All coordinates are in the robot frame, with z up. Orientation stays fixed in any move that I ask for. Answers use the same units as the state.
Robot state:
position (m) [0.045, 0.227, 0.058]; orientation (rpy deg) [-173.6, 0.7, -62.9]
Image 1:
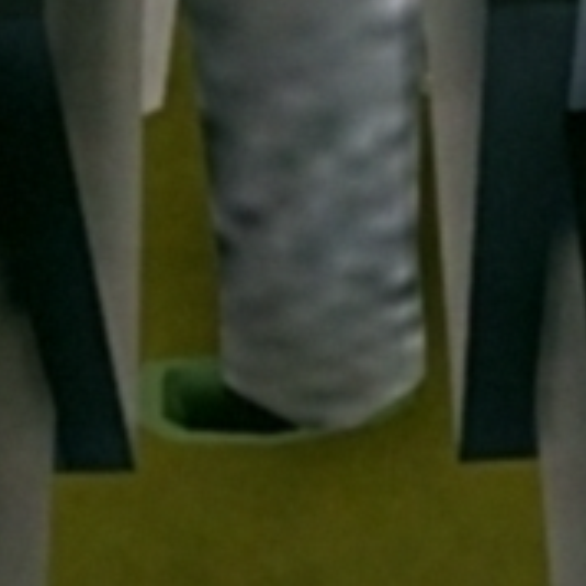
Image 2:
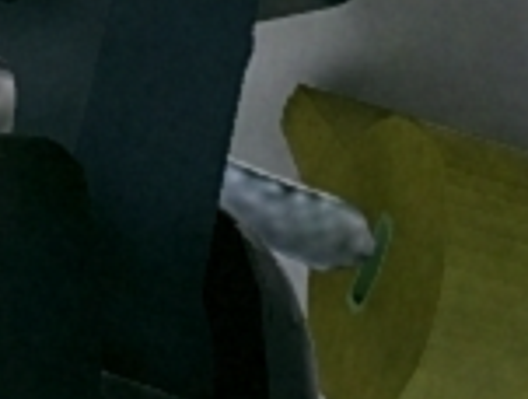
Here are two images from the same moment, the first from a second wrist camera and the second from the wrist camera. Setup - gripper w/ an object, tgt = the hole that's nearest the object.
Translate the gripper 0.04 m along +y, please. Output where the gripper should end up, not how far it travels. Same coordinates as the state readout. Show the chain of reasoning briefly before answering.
Now at [0.045, 0.227, 0.058]
Move by [0.000, 0.040, 0.000]
x: 0.045 + 0.000 = 0.045
y: 0.227 + 0.040 = 0.267
z: 0.058 + 0.000 = 0.058
=> [0.045, 0.267, 0.058]

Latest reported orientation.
[-173.6, 0.7, -62.9]
